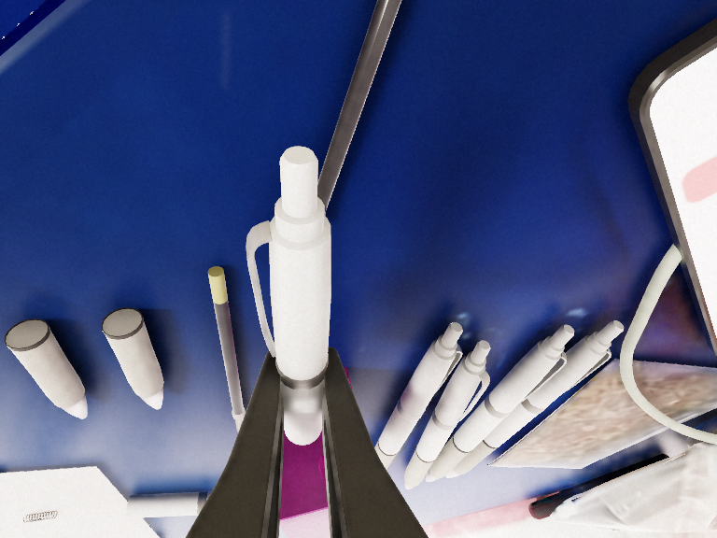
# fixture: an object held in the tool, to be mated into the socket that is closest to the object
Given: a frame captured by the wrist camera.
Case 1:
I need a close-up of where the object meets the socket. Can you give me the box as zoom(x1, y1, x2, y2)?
zoom(210, 338, 410, 538)
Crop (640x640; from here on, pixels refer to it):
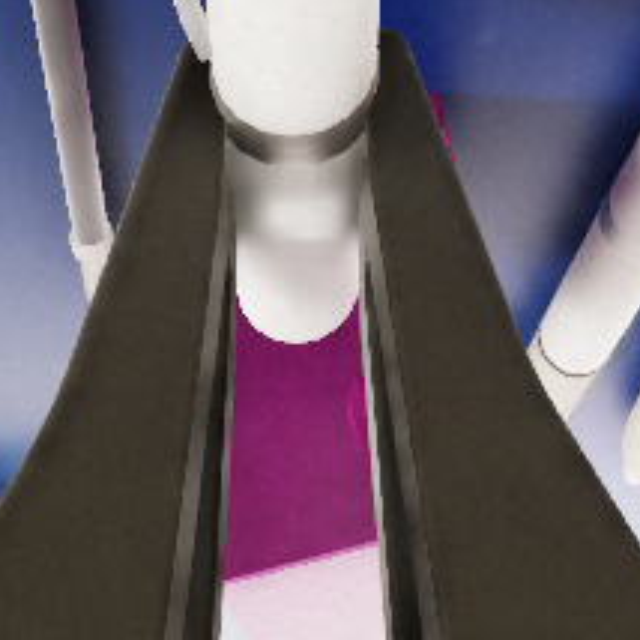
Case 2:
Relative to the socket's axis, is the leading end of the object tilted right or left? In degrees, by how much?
left, 5.4°
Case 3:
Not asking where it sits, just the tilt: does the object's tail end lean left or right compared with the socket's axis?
right
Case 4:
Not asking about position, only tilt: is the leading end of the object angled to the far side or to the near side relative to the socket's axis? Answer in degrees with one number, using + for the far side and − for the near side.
+5.7
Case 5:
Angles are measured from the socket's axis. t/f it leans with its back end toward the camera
true
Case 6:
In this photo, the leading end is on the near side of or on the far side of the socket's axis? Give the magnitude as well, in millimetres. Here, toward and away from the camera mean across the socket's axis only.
far side, 3.4 mm
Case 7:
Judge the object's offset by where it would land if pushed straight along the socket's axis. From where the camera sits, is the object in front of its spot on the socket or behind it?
behind
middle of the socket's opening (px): (409, 401)
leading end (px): (298, 281)
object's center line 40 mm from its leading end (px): (291, 72)
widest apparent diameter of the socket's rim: 128 px
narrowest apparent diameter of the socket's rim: 119 px
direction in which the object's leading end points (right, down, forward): [-0.08, 0.65, 0.76]
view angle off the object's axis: 20.8°
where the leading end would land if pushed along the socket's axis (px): (330, 392)
